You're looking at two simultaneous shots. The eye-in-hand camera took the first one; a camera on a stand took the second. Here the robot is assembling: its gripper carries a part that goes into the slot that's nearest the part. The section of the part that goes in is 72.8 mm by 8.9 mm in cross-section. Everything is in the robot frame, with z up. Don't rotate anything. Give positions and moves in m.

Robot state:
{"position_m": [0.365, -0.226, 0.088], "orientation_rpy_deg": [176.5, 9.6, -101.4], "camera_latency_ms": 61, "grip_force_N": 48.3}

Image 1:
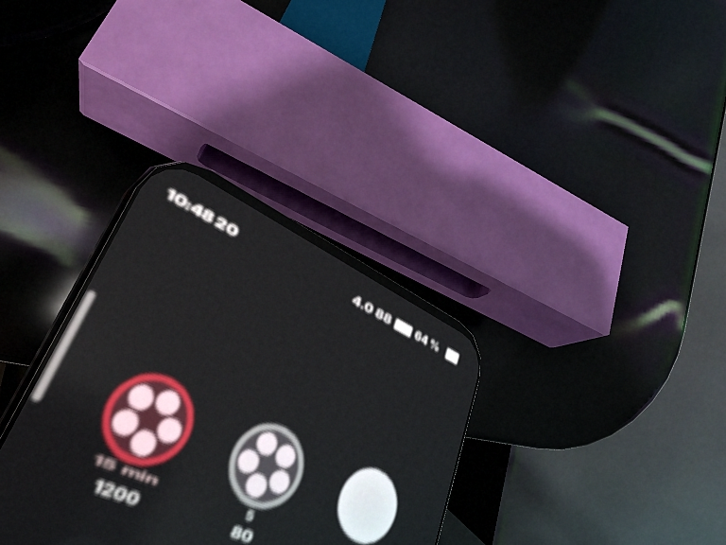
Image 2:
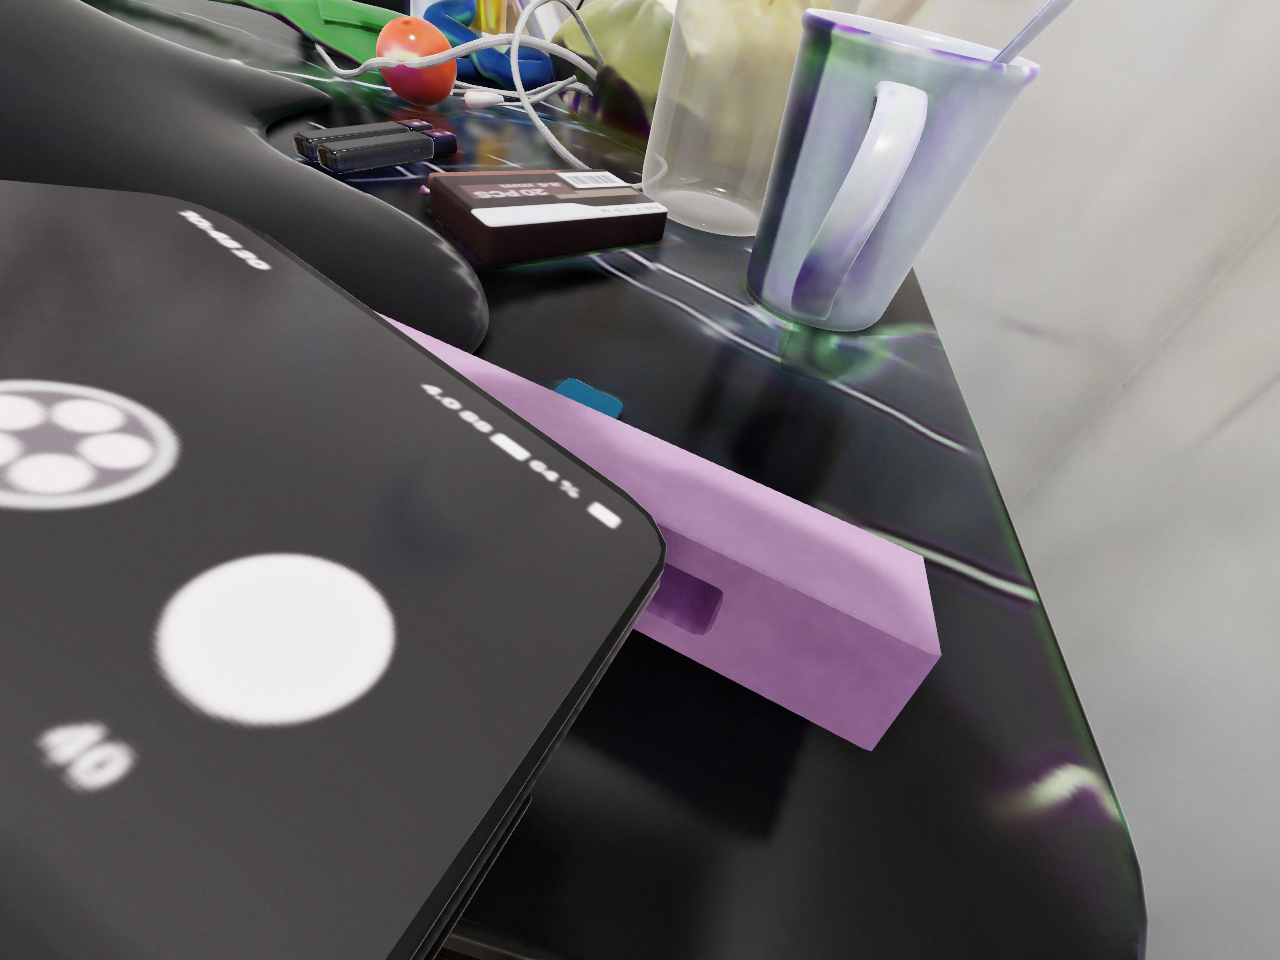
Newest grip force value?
48.3 N
